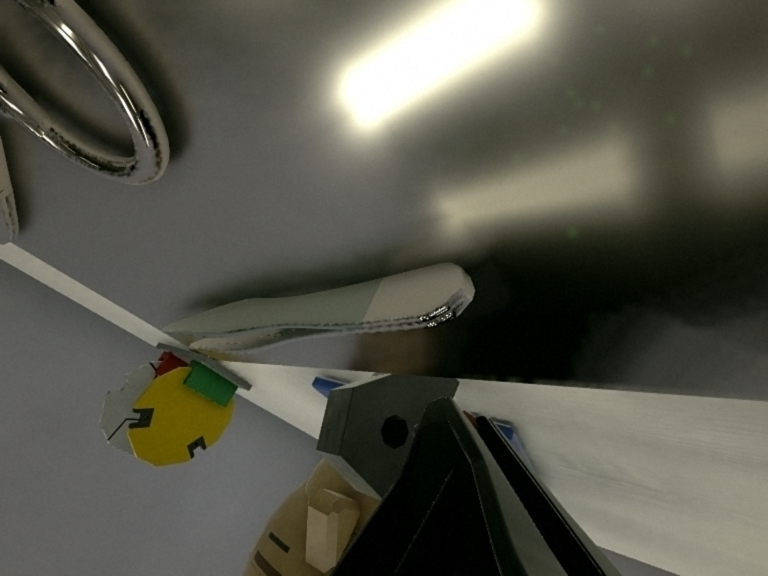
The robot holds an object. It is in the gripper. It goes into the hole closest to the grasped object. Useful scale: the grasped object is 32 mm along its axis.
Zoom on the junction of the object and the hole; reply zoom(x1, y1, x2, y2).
zoom(350, 380, 450, 480)
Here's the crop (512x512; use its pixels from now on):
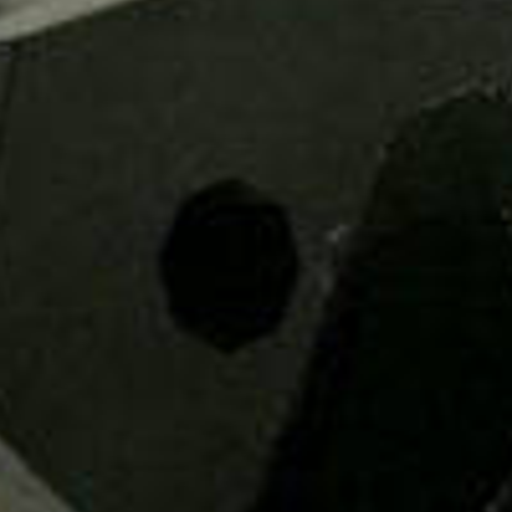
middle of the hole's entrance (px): (230, 263)
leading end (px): (327, 269)
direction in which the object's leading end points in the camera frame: [-0.49, 0.34, 0.81]
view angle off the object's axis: 33 degrees
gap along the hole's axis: 0.0089 m

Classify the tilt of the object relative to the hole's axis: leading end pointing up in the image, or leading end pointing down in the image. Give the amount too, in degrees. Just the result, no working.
down, 4 degrees

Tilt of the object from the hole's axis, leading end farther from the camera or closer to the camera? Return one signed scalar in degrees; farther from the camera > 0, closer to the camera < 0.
0

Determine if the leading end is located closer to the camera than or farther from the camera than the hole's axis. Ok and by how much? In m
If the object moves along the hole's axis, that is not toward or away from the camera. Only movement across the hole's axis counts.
farther, 0.0036 m

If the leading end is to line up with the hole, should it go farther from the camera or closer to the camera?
closer
